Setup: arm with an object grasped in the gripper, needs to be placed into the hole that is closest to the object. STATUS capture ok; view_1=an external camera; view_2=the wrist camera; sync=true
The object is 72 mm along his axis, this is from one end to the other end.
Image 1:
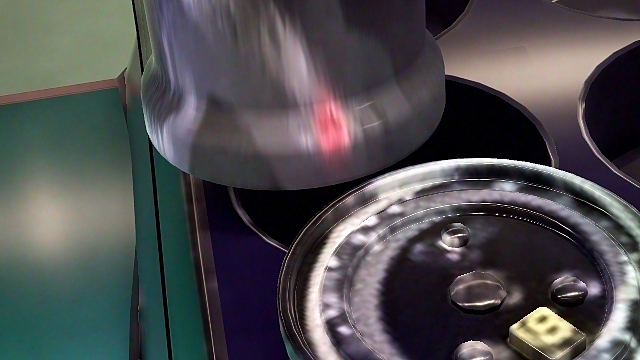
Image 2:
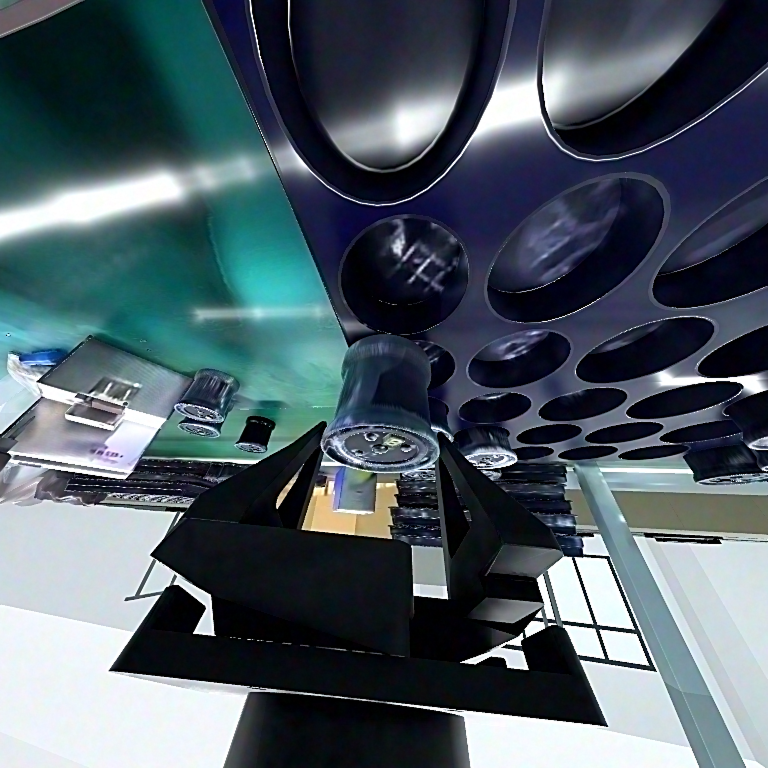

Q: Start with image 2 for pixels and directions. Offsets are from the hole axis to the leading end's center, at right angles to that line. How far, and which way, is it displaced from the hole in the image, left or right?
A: 21.5 mm left
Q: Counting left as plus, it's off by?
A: 21.5 mm
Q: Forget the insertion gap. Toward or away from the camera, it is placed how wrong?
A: Too much toward the camera
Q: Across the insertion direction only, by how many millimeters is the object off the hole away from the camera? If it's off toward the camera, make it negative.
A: -12.4 mm
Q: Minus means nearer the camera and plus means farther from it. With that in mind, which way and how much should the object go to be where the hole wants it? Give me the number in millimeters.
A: +12.4 mm
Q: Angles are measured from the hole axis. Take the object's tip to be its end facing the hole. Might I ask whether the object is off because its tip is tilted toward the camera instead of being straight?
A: No
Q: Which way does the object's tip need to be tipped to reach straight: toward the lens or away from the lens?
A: Toward the lens, by 5°.
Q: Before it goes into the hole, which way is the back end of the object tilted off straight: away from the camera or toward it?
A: The back end is tilted 5° toward the camera.
